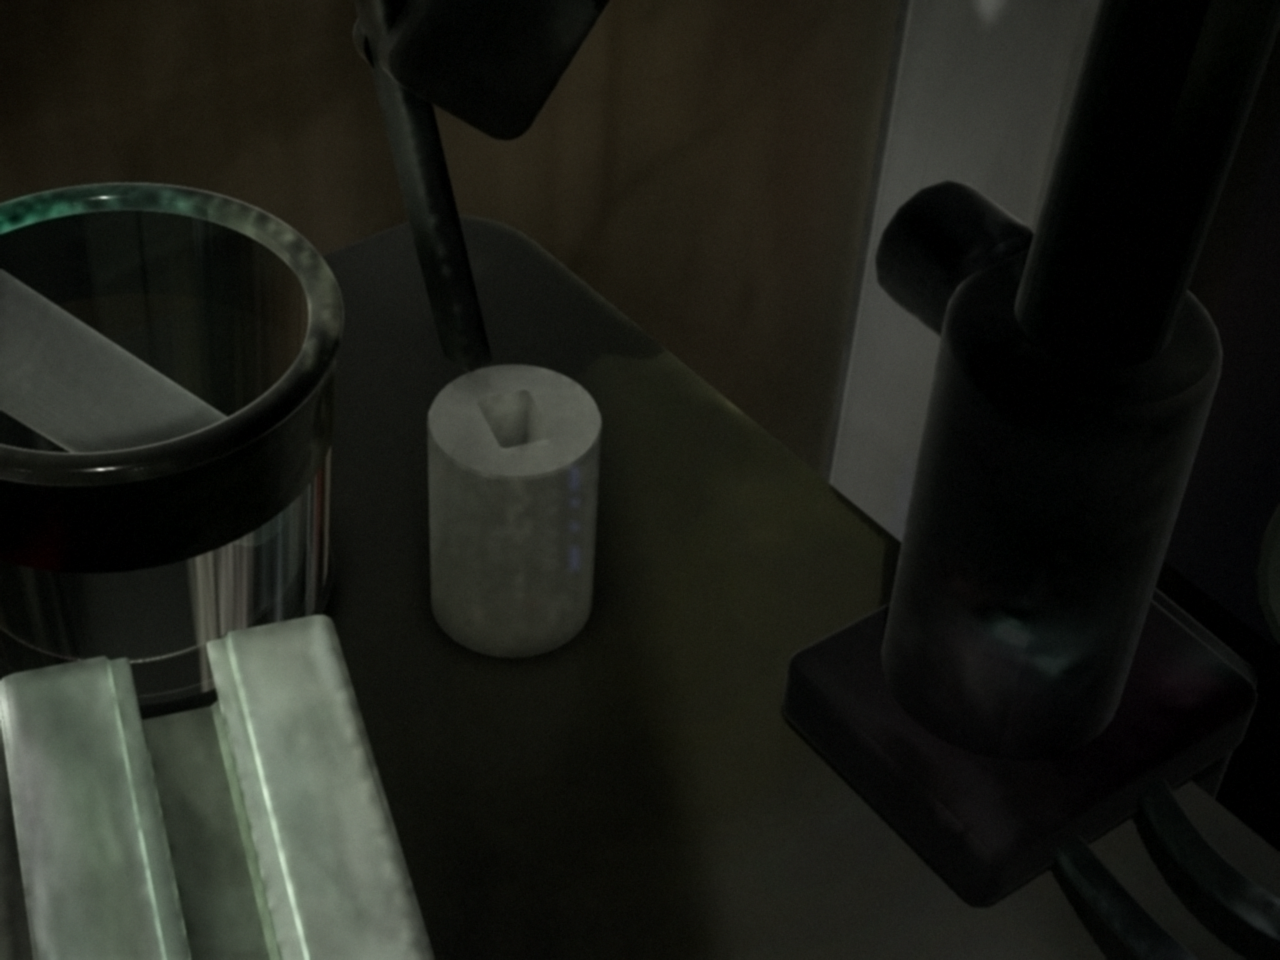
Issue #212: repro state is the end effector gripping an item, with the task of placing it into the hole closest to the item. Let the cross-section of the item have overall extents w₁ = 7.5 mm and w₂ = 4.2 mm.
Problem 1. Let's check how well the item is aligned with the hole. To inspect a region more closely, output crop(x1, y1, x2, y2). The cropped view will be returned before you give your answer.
crop(240, 120, 660, 540)
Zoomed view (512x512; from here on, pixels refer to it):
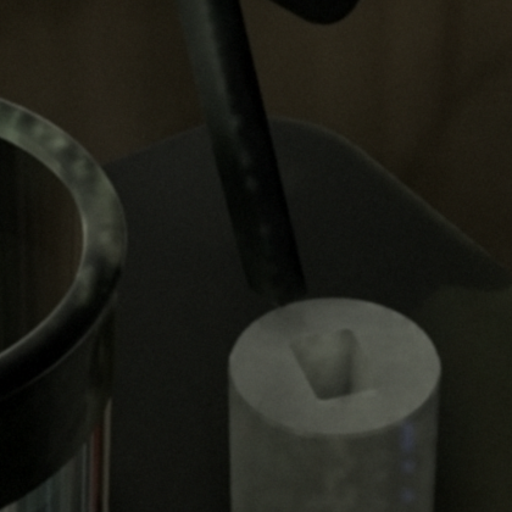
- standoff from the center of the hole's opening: 0.0072 m

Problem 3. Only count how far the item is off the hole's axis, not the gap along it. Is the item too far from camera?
Yes
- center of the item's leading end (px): [278, 292]
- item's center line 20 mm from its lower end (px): [240, 138]

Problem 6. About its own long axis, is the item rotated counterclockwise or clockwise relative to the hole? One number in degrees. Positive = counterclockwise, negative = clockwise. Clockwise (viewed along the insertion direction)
14

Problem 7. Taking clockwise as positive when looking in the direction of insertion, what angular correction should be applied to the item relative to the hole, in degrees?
14°
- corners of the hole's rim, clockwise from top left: [286, 341], [350, 327], [383, 386], [318, 401]

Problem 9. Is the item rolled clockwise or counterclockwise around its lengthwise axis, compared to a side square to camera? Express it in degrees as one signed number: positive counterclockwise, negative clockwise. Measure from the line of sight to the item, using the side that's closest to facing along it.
25

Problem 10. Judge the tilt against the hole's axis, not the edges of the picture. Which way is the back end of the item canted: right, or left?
It's canted left.

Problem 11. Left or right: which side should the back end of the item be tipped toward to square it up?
Right
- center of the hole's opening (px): [334, 364]

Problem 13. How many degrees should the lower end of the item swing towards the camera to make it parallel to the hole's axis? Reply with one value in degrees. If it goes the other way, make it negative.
-10

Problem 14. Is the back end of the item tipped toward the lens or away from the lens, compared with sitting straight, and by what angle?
Away from the lens, 10°
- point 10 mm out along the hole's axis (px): [335, 297]

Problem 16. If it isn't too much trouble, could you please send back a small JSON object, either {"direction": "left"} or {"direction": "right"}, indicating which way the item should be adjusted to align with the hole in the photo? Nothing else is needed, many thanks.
{"direction": "right"}
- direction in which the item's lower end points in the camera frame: [0.17, 0.83, 0.54]
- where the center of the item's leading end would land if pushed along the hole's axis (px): [278, 340]
